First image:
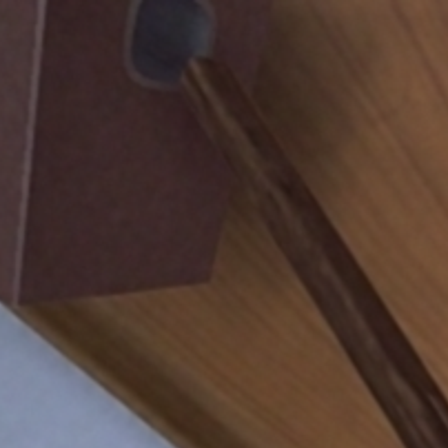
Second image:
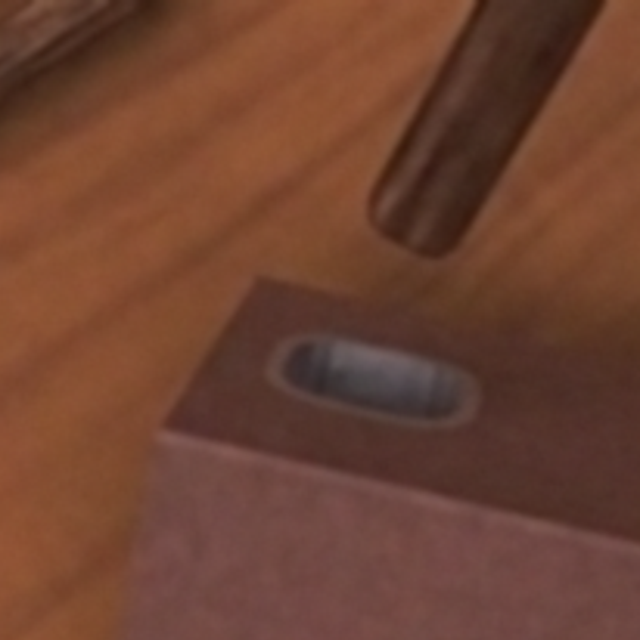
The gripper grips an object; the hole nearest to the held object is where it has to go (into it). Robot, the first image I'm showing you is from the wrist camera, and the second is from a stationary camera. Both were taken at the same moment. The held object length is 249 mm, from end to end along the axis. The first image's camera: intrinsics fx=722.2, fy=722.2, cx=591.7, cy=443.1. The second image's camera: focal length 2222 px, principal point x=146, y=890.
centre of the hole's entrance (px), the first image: x=171, y=40
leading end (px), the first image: x=203, y=75
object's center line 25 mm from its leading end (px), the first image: x=295, y=219
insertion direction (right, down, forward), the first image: [-0.82, -0.55, 0.16]
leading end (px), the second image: x=410, y=226
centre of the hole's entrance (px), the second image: x=374, y=379
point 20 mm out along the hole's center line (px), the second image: x=449, y=51
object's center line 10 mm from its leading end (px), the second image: x=493, y=81
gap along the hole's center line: 11 mm
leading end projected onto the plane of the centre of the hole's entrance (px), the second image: x=369, y=403
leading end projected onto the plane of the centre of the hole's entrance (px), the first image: x=141, y=36
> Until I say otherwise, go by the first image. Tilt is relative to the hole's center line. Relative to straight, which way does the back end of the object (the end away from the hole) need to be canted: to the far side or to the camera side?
Far side
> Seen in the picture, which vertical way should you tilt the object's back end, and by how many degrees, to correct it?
Up, 20.0°
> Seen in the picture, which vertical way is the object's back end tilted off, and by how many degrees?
Down, 20.0°
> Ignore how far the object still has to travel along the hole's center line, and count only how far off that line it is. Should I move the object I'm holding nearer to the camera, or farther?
I should move it farther.
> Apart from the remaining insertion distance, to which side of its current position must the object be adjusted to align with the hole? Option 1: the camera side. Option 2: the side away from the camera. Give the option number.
2
